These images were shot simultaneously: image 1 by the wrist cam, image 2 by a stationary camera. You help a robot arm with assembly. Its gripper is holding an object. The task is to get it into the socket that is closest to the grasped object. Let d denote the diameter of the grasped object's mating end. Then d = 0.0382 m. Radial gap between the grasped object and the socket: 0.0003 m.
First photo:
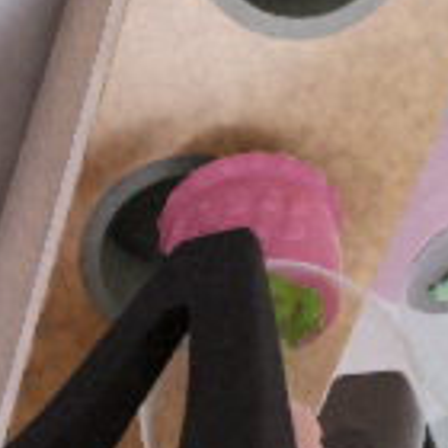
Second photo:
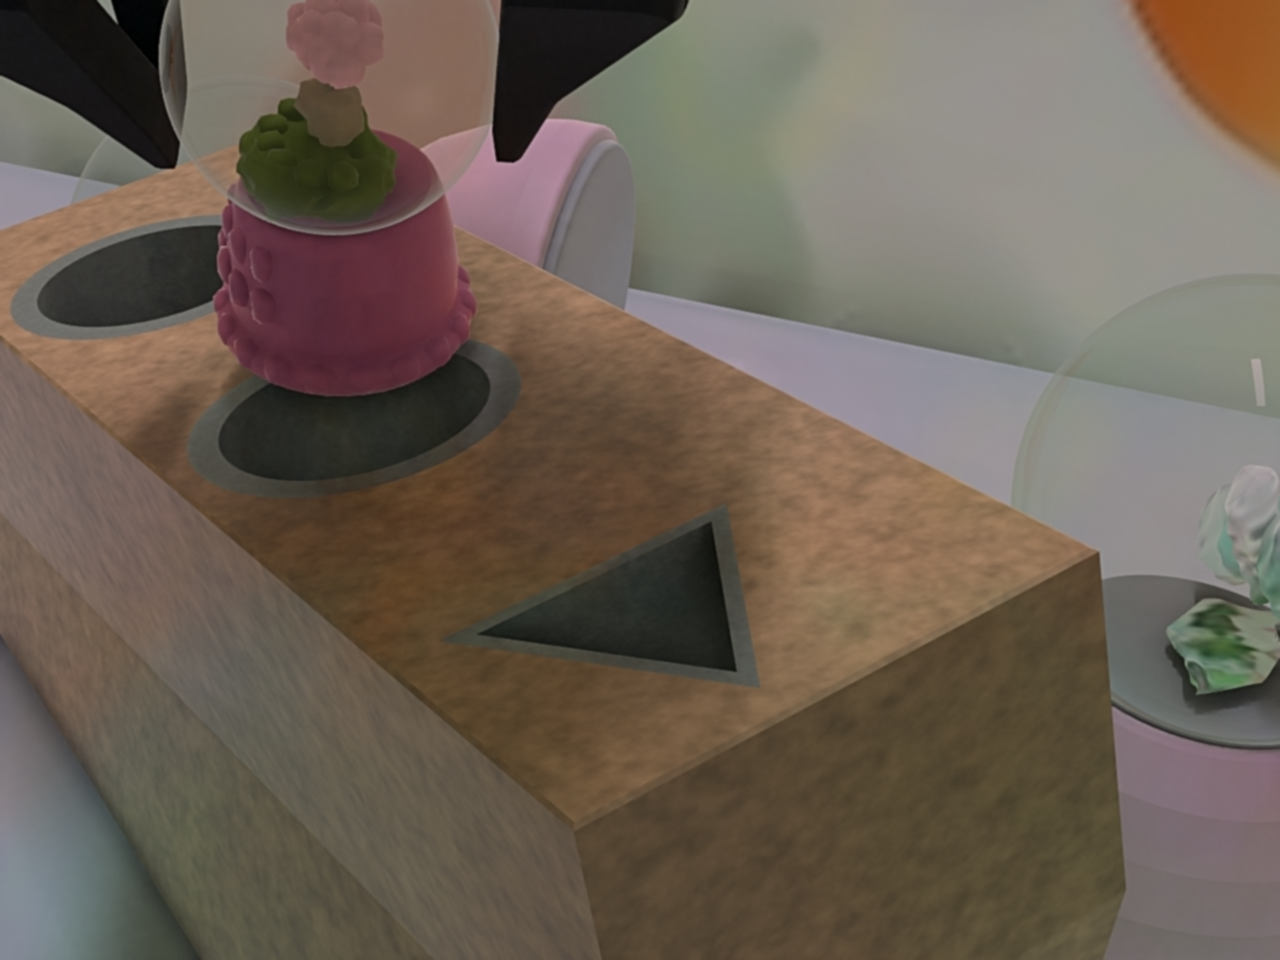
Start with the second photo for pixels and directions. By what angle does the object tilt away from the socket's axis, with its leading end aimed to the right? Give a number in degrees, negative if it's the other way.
-8

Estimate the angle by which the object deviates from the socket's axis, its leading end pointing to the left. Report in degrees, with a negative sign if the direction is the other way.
8

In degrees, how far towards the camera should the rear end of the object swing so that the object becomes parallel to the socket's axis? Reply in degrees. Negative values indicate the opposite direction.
-16

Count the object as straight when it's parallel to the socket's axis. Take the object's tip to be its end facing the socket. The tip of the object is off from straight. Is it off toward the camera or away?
away

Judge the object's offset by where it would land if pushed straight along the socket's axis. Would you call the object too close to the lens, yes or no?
No

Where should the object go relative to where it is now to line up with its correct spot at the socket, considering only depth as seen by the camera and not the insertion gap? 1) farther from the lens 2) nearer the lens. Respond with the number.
2
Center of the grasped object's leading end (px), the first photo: [249, 220]
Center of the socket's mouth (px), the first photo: [189, 257]
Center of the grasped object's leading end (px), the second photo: [346, 318]
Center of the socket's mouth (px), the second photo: [354, 411]
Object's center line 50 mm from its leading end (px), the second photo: [329, 18]
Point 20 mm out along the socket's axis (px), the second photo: [322, 282]
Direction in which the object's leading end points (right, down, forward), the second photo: [-0.04, 0.74, 0.68]
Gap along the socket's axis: 7.1 mm
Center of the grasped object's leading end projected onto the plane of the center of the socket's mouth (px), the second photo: [356, 361]
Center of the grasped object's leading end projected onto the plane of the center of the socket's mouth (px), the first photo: [243, 206]

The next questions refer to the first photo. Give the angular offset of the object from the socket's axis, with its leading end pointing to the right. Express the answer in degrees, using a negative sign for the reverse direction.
8

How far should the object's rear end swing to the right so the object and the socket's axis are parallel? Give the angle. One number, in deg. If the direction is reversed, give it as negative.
8

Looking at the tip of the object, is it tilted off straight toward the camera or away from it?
Toward
